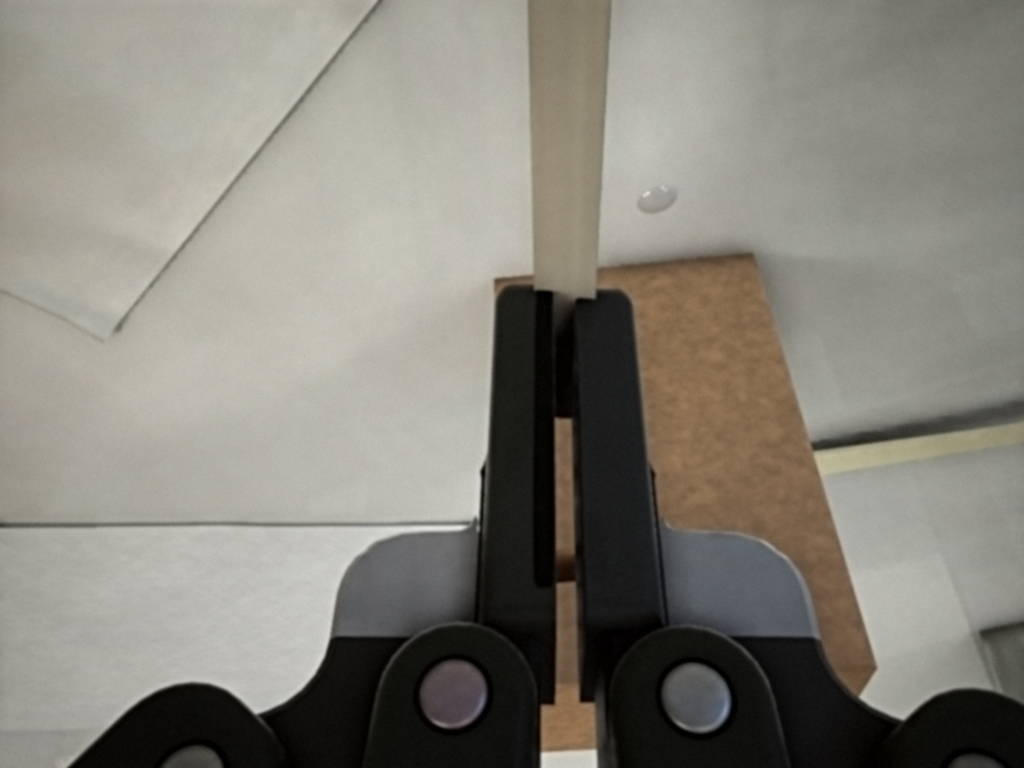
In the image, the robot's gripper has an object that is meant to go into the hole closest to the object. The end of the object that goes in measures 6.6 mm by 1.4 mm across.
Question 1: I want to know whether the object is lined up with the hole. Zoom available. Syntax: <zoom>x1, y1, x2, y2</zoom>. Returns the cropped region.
<zoom>390, 170, 930, 710</zoom>
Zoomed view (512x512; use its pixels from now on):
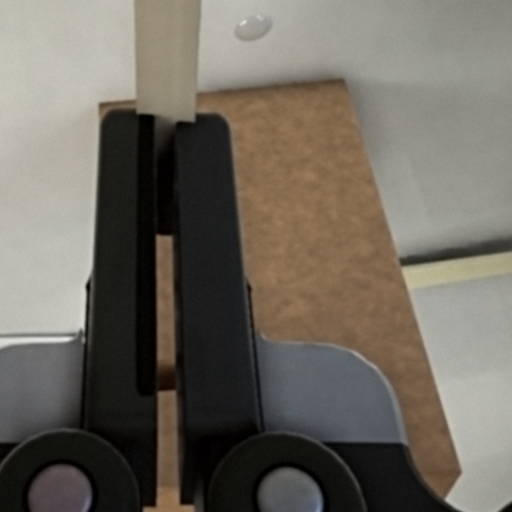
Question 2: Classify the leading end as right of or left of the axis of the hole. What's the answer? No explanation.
Right
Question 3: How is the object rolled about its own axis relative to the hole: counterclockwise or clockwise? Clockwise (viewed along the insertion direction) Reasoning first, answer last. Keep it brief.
Across its leading end, its midline runs from [143, 231] to [185, 234]
Matched to the hole, that would run from [143, 233] to [185, 231]
So it's rolled about 9° clockwise
Answer: Clockwise
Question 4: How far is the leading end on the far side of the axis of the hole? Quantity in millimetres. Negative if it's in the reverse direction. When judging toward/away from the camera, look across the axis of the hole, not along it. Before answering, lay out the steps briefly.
Leading end at [164, 232], hole at [174, 374]
Gap along the axis ≈ 33.7 mm
Pushed straight in, it lands at [177, 351]
Its miss has a component of 22.1 px away from the camera
Scale that way ≈ 5.53 px/mm
Offset = 22.1 / 5.53 = 4.0 mm
Answer: 4.0
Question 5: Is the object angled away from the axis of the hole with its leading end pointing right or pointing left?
Left
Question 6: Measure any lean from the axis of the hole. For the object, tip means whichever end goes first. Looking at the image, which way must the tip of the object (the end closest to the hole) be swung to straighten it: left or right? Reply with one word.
right
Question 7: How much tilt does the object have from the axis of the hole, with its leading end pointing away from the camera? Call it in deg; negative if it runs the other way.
-3
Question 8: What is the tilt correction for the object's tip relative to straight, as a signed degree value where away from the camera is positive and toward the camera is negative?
+3°
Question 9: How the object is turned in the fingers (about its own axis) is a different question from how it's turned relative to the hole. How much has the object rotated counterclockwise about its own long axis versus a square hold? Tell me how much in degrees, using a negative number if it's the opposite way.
-6
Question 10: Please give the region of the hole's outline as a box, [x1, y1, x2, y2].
[140, 356, 210, 393]
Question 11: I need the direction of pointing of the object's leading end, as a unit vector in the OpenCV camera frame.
[0.03, 0.66, 0.75]
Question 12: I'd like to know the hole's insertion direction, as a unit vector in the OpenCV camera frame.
[0.12, 0.62, 0.78]
